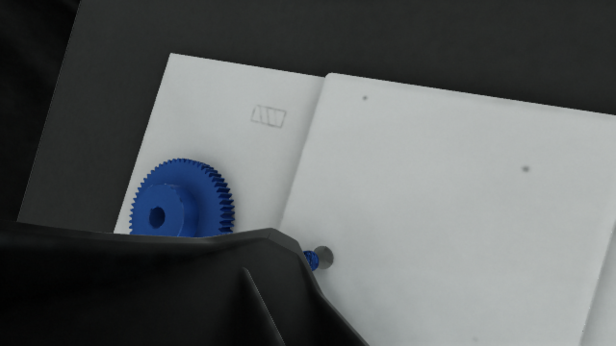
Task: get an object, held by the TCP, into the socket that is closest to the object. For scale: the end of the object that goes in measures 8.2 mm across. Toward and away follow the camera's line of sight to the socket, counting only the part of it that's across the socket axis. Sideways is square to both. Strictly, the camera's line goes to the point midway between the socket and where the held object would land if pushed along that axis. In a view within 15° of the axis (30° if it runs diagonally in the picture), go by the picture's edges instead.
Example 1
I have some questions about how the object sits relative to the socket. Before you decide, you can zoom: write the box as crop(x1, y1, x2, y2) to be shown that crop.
crop(270, 200, 370, 300)
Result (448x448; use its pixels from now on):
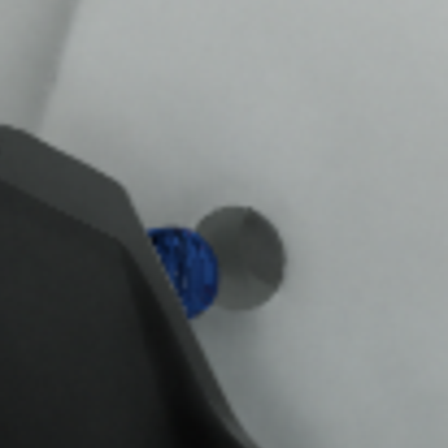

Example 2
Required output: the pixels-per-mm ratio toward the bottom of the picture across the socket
11.6

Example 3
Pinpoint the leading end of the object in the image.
(177, 273)

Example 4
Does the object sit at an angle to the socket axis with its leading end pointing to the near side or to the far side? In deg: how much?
Hard to tell from this view: somewhere between 31 degrees to the near side and 1 degree to the far side. I'd look again from closer, or from another side.

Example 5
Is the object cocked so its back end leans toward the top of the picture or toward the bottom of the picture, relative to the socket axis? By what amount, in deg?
Unclear from this view: probably between 12 degrees up and 20 degrees down. A closer look or another angle would help.

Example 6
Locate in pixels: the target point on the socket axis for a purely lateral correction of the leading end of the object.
(215, 265)

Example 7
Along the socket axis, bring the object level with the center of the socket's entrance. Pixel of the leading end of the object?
(198, 266)

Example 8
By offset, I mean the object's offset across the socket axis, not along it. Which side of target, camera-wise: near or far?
Far.

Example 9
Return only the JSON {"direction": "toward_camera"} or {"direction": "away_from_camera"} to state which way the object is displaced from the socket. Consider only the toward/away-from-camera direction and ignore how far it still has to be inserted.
{"direction": "away_from_camera"}

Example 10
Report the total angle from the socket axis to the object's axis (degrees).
6
